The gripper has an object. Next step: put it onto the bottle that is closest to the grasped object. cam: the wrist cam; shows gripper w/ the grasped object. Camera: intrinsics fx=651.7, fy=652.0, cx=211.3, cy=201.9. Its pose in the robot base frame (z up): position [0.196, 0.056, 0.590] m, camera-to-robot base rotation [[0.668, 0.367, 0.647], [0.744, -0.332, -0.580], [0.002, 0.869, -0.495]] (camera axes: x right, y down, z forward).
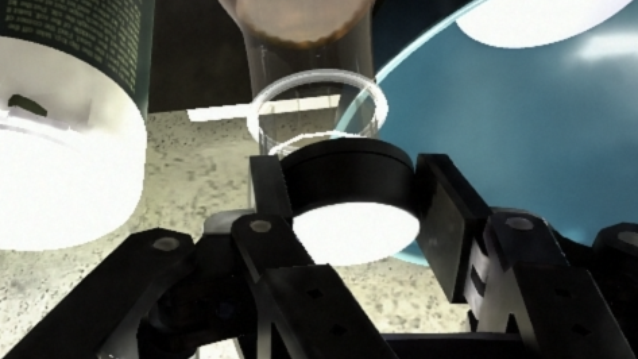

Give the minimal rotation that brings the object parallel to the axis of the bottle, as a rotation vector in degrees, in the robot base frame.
[1, 1, 0]

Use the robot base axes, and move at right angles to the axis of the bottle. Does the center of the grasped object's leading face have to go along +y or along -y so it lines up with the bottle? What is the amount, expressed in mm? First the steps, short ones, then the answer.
Move right ≈ -4.6 mm, along [0.50, 0.87, 0.00]
Move farther from the camera ≈ -1.7 mm, along [0.87, -0.50, 0.00]
y: -4.6 × 0.87 + -1.7 × -0.5 = -3.2 mm
Answer: -y, 3.2 mm

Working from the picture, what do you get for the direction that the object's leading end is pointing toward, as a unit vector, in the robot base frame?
[0.01, -0.02, -1.00]

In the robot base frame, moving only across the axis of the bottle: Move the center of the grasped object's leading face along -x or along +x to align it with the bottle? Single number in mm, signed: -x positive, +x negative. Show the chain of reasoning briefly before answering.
Move right ≈ -4.6 mm, along [0.50, 0.87, 0.00]
Move farther from the camera ≈ -1.7 mm, along [0.87, -0.50, 0.00]
x: -4.6 × 0.5 + -1.7 × 0.87 = -3.8 mm
Answer: 3.8

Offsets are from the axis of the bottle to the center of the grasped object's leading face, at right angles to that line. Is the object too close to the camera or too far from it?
Too far

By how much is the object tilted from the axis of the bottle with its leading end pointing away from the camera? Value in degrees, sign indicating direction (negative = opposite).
1

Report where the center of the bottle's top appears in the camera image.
(320, 166)

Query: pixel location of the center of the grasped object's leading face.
(339, 177)

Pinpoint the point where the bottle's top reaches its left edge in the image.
(260, 173)

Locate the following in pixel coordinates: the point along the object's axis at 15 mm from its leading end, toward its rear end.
(345, 226)

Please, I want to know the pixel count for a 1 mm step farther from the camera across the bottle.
2.0

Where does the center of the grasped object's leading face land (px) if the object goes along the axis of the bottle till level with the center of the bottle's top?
(338, 168)
